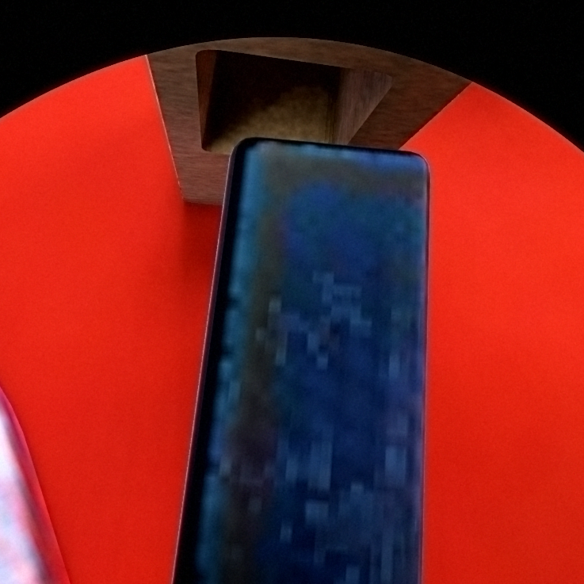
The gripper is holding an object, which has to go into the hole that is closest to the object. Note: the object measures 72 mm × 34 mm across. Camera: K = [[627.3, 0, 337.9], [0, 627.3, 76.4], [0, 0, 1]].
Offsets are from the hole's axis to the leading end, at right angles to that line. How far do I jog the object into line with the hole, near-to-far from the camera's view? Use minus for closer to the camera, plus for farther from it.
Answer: +5.7 mm
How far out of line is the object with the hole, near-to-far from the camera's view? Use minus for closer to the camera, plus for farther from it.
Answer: -5.7 mm
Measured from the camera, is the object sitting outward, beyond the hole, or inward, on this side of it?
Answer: Inward
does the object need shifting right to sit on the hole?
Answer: no
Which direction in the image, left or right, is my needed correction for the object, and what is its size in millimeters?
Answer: Left, 10.5 mm
